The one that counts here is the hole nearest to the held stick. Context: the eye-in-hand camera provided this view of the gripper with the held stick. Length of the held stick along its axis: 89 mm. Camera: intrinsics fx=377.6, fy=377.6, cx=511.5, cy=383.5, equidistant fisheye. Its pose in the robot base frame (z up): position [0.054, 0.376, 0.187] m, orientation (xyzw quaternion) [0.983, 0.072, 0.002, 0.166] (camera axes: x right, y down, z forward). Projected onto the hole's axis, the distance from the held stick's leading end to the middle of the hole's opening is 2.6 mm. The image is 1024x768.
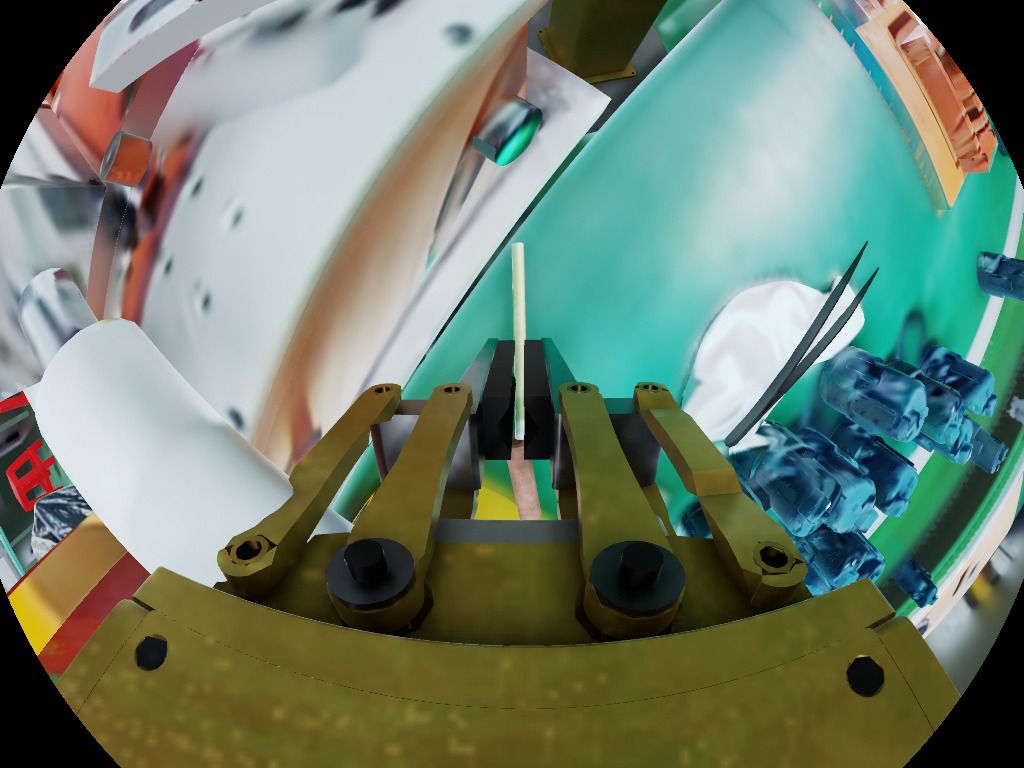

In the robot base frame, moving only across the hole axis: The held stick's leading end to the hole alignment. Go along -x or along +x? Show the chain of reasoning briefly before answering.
Move right ≈ -2.8 mm, along [0.95, 0.31, -0.09]
Move to the far side ≈ 2.1 mm, along [-0.09, -0.03, -1.00]
x: -2.8 × 0.95 + 2.1 × -0.09 = -2.8 mm
Answer: -x
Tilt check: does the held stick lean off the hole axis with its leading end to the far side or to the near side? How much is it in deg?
near side, 6°
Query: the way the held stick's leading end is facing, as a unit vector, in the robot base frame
[0.16, -0.98, 0.13]
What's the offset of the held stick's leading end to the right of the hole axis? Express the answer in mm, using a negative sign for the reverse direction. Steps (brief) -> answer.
Leading end at (521, 438), hole at (515, 442)
Gap along the axis ≈ 2.6 mm
Pushed straight in, it lands at (522, 442)
Its miss has a component of 6.0 px right
Scale that way ≈ 2.11 px/mm
Offset = 6.0 / 2.11 = 2.8 mm
Answer: 2.8
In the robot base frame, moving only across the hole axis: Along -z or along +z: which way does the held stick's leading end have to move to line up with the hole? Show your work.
Move right ≈ -2.8 mm, along [0.95, 0.31, -0.09]
Move to the far side ≈ 2.1 mm, along [-0.09, -0.03, -1.00]
z: -2.8 × -0.09 + 2.1 × -1.0 = -1.8 mm
Answer: -z
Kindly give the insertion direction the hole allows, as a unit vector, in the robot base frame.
[0.31, -0.95, 0.00]
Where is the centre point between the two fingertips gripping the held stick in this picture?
(520, 362)
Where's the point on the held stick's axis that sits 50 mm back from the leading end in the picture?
(519, 330)
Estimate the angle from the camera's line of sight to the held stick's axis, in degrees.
70°
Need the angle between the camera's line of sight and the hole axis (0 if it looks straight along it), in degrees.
63°
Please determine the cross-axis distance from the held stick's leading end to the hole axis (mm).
3.5 mm
